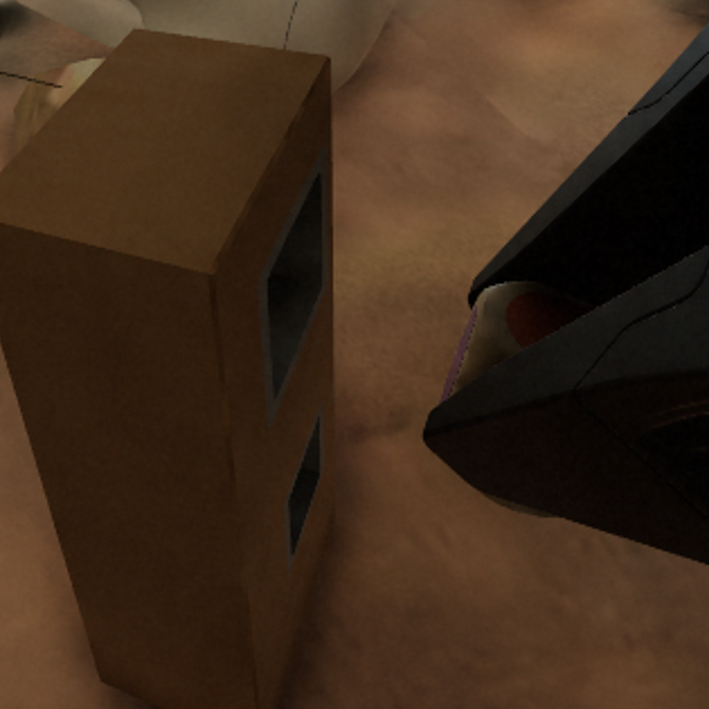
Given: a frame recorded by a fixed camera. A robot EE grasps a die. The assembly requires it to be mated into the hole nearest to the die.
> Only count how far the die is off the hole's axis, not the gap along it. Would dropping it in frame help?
No

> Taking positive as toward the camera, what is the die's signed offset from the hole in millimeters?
+13 mm

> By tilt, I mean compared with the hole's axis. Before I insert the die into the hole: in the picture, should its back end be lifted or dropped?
Lifted

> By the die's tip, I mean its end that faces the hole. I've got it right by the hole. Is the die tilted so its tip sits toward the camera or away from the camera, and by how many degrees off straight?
Tip toward the camera, 7°

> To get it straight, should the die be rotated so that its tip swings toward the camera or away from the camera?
Away from the camera
